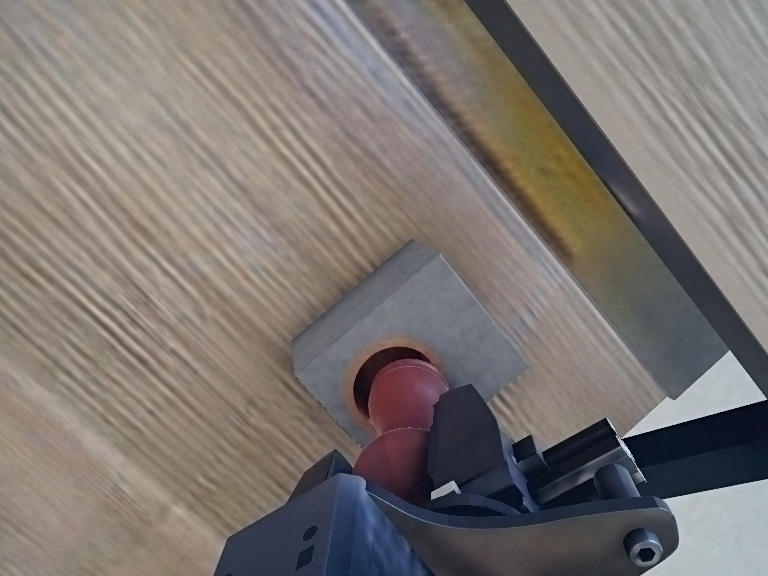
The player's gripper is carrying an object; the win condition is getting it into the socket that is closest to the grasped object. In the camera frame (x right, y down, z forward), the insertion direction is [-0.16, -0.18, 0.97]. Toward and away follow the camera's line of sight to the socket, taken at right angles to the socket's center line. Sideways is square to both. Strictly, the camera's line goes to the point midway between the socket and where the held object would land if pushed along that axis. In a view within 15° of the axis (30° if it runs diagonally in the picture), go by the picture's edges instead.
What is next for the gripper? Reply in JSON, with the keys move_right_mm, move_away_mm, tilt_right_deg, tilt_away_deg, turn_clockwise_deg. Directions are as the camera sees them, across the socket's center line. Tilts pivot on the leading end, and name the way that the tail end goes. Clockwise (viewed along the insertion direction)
{"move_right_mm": -2.9, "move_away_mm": -1.7, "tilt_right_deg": 14, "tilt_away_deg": -3, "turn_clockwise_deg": 0}
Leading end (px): (409, 393)
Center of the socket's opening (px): (396, 388)
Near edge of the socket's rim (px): (375, 352)
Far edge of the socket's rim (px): (417, 423)
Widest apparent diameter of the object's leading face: 79 px
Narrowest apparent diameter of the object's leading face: 70 px
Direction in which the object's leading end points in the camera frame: [0.03, -0.33, 0.94]
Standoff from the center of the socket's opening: 4.4 mm
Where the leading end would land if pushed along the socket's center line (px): (407, 388)
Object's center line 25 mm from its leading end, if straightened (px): (427, 422)
